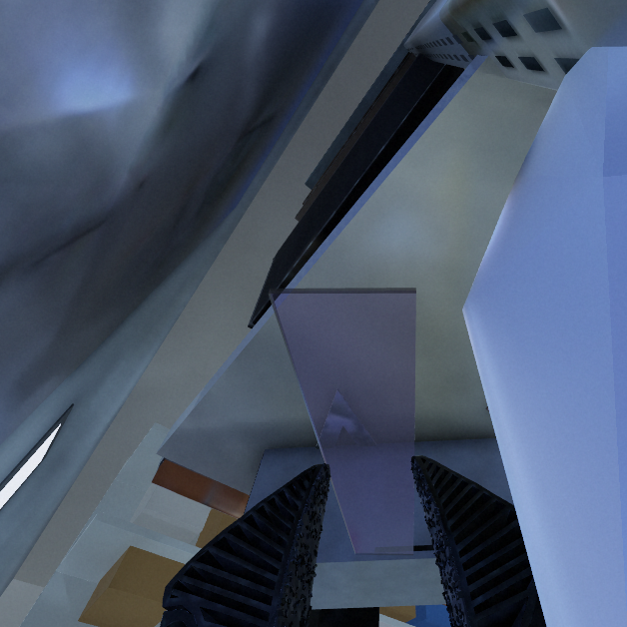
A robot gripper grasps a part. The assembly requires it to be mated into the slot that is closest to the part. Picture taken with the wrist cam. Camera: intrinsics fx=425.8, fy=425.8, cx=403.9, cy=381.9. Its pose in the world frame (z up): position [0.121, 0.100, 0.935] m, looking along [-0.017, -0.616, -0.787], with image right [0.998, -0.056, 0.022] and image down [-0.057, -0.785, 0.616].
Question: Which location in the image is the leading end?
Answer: (384, 553)
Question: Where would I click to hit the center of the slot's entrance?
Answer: (408, 548)
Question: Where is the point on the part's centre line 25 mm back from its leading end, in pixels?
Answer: (381, 535)
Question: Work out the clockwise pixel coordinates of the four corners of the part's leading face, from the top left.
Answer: (355, 551), (413, 552), (413, 555), (355, 555)
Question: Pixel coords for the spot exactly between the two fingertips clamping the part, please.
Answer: (369, 448)
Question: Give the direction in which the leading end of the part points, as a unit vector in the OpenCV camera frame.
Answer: [0.01, 0.63, 0.78]
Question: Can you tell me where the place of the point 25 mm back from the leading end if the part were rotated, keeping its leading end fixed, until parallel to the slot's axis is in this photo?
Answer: (379, 523)
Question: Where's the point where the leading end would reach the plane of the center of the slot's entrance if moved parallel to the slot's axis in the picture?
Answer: (385, 556)
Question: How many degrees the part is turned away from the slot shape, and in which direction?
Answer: 2° clockwise
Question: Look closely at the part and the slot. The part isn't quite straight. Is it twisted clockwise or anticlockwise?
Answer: clockwise
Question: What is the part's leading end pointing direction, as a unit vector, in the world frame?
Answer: [-0.04, -0.97, -0.23]
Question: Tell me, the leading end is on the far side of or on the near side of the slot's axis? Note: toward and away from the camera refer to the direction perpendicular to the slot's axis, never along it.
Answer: Near side
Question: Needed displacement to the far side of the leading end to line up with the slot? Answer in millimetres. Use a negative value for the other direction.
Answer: +2.5
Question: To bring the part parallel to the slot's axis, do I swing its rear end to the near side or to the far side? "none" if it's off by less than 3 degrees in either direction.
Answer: Far side
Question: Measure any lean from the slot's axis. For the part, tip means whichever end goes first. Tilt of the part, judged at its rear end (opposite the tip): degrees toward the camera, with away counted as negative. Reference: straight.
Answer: 13°
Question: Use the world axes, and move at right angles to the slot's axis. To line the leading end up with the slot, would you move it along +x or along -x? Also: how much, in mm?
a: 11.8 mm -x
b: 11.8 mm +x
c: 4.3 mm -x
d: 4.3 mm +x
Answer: b
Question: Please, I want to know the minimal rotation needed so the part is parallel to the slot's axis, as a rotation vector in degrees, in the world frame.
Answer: [-13, 0, 2]
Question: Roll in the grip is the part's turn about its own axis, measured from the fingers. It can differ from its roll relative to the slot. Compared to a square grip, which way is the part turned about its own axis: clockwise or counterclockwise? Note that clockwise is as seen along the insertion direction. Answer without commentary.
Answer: Clockwise
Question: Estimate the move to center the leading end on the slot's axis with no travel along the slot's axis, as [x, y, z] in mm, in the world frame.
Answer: [11.8, 0.0, -3.7]
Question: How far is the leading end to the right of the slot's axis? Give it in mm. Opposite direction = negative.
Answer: -12.1
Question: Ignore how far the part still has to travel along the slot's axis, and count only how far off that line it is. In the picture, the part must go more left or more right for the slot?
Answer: More right
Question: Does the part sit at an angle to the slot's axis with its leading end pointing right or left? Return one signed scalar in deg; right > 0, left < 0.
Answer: -1
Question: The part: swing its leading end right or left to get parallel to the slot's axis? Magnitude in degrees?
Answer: 1 degree right
